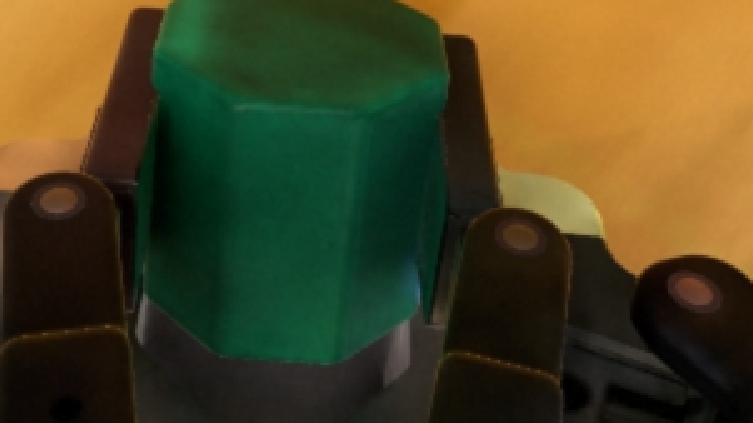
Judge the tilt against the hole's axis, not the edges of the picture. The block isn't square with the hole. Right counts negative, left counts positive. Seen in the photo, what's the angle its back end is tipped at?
4°

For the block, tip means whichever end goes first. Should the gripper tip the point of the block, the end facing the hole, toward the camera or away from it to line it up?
Away from it

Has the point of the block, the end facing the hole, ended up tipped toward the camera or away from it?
Toward the camera

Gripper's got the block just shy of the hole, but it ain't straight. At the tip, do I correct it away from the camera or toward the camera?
Away
